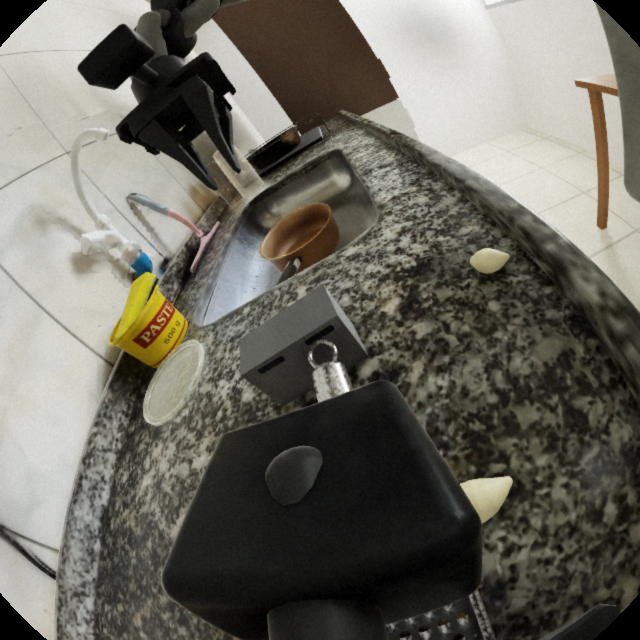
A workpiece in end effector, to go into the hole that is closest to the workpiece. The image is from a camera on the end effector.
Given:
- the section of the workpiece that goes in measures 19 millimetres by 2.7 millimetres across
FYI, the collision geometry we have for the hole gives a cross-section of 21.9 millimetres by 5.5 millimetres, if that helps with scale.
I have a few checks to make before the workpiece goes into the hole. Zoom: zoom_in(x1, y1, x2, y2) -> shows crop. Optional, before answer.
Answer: zoom_in(250, 310, 370, 430)
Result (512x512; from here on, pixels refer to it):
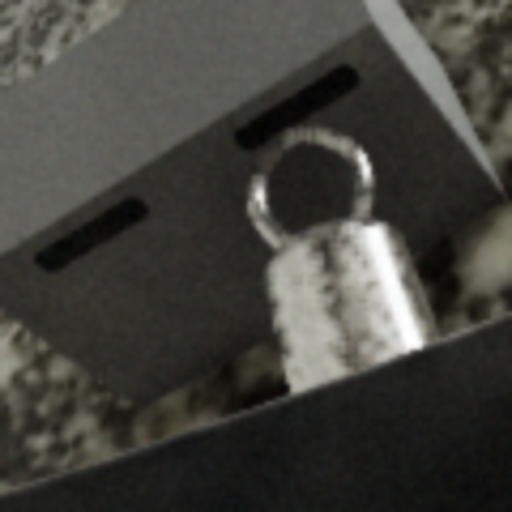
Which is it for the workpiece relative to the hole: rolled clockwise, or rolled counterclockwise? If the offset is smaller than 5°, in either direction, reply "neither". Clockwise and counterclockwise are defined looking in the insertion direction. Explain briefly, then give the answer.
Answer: Across its leading end, its midline runs from (265, 139) to (315, 119)
Matched to the hole, that would run from (268, 142) to (313, 116)
So it's rolled about 13° clockwise
Answer: clockwise
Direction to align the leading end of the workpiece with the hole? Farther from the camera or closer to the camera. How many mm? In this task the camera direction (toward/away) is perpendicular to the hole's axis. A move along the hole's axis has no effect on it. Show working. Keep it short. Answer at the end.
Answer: Leading end at (290, 129), hole at (296, 108)
Gap along the axis ≈ 1.5 mm
Pushed straight in, it lands at (288, 123)
Its miss has a component of 11.0 px farther from the camera
Scale that way ≈ 4.8 px/mm
Offset = 11.0 / 4.8 = 2.3 mm
Answer: 2.3 mm closer
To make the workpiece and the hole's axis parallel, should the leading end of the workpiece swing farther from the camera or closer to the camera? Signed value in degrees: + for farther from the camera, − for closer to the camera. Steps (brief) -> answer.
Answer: If it were straight, the workpiece would be seen about 43° from end-on
It's seen about 49° from end-on
Its rear end leans 49 - 43 = 6° farther from the camera, so its leading end points closer to the camera
Answer: 6
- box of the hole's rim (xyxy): [233, 65, 360, 150]
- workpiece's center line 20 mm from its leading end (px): (322, 229)
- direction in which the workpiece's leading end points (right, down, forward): [-0.23, -0.67, 0.71]
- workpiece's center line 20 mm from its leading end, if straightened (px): (321, 220)
